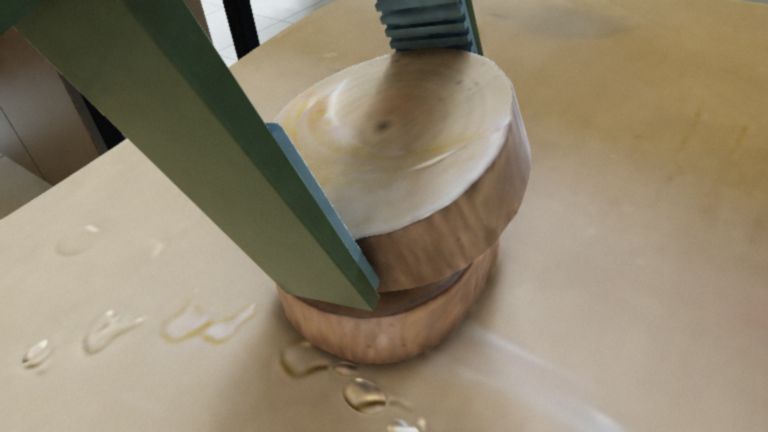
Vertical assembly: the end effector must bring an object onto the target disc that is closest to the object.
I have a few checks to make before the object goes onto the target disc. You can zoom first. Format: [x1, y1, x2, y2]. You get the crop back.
[180, 0, 610, 430]
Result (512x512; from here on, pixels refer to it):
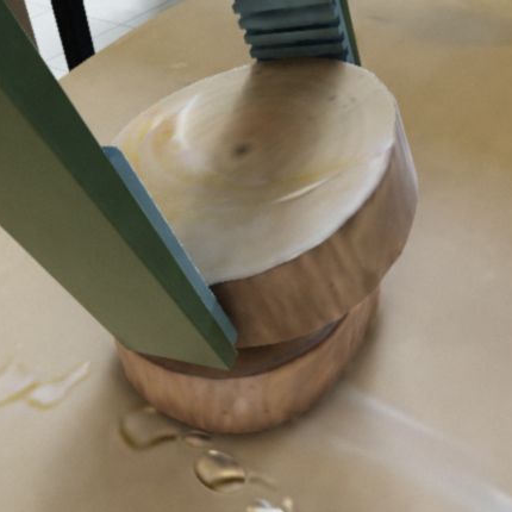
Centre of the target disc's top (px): (250, 262)
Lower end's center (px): (257, 218)
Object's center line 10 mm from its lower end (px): (243, 185)
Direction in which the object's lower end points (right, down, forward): [0.32, 0.67, 0.67]
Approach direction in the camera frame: [0.07, 0.75, 0.66]
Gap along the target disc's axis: 10.8 mm
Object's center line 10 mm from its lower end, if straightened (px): (255, 181)
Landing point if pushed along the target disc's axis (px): (259, 253)
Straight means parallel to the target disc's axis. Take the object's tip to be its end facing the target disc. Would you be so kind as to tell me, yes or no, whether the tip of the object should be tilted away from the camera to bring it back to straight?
No
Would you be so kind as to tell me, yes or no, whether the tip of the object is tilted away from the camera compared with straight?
Yes
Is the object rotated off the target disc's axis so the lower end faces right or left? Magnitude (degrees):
15° right
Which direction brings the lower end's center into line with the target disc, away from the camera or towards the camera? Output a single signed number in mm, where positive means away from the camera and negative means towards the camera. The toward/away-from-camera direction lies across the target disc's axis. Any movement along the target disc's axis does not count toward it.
-2.9
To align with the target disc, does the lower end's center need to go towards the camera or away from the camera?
Towards
